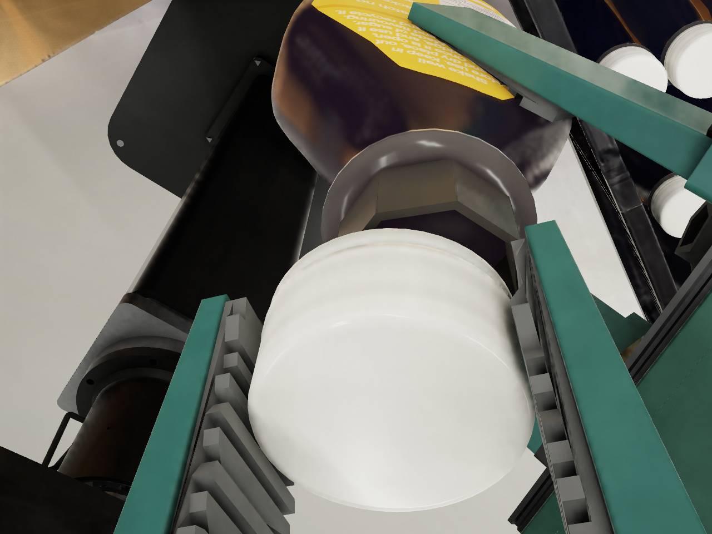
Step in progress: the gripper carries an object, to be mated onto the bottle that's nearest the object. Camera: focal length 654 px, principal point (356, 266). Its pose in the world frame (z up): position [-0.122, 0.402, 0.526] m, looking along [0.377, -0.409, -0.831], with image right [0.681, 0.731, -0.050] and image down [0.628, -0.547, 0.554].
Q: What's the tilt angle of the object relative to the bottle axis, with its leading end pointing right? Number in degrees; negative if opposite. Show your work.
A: Leading end at (391, 331)
10 mm back along its center line: (390, 379)
If it were straight, that would be at (391, 378)
The difference has a component of 1.1 px left
At about 7.31 px/mm, that's 1.1 / 7.31 = 0.2 mm
Its rear end leans asin(0.2 / 10) = 1° that way, so its leading end points right
So: 1
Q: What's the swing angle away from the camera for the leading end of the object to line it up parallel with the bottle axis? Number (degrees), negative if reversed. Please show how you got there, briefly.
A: If it were straight, the object would be seen about 39° from end-on
It's seen about 40° from end-on
Its rear end leans 40 - 39 = 1° away from the camera, so its leading end points towards the camera
So: 1
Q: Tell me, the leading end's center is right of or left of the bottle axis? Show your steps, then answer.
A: Leading end at (391, 331), bottle at (429, 288)
Gap along the axis ≈ 8.9 mm
Pushed straight on, it lands at (392, 296)
Its miss has a component of 38.0 px left
Scale that way ≈ 6.28 px/mm
Offset = 38.0 / 6.28 = 6.1 mm
So: Left
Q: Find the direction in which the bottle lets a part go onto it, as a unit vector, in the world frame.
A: [0.00, 0.00, -1.00]
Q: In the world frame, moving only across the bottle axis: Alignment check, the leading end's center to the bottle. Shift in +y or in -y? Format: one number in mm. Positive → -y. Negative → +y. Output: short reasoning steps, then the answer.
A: Move right ≈ 6.1 mm, along [0.63, 0.78, 0.00]
Move away from the camera ≈ -1.4 mm, along [0.78, -0.63, 0.00]
y: 6.1 × 0.78 + -1.4 × -0.63 = 5.6 mm
So: -5.6
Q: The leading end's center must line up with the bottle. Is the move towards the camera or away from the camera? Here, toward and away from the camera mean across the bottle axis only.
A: Towards
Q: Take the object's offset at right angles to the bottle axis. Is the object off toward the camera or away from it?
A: away
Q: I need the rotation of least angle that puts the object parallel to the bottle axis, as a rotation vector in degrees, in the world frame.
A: [-1, 0, 0]
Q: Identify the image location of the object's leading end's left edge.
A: (270, 333)
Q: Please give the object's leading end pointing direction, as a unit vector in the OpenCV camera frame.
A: [0.06, -0.57, 0.82]
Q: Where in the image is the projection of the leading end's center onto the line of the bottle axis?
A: (432, 323)
